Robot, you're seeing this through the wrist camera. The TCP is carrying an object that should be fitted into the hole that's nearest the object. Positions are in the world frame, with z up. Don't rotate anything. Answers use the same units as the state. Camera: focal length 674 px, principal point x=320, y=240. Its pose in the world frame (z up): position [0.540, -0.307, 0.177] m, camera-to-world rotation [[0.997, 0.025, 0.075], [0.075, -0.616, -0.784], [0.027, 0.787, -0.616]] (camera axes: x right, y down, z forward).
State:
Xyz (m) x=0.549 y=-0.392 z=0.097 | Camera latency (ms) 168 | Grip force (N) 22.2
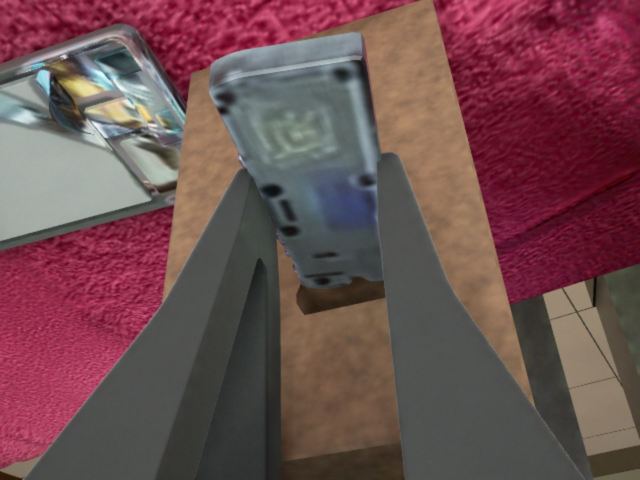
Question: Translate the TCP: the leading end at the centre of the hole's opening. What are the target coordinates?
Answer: x=0.550 y=-0.393 z=0.099
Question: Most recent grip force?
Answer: 22.2 N
